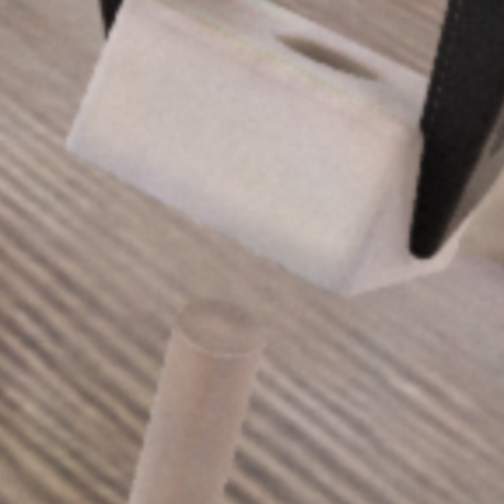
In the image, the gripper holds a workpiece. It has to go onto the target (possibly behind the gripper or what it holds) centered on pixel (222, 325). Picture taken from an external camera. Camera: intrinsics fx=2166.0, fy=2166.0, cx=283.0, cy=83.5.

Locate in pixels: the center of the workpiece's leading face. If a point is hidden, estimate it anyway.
(260, 210)

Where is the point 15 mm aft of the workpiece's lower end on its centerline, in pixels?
(322, 61)

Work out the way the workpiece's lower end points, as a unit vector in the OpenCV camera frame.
[-0.38, 0.91, 0.18]

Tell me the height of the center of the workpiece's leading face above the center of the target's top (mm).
11 mm

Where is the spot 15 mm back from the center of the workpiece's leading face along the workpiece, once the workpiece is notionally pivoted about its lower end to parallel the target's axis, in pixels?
(296, 72)

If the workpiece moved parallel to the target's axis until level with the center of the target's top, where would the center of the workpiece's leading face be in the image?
(234, 307)

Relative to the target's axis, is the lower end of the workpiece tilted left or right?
Left

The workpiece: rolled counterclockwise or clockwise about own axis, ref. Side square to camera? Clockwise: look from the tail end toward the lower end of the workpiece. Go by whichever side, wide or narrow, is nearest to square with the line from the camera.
Clockwise

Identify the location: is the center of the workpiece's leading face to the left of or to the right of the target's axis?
Right

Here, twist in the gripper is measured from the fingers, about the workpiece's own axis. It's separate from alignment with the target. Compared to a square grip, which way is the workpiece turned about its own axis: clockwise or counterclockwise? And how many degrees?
0°

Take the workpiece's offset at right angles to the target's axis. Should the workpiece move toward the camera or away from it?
toward

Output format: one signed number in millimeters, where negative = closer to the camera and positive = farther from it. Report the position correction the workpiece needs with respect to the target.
-3

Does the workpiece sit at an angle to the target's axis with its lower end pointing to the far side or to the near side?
Near side

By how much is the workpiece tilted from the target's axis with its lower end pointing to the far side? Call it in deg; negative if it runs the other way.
-19
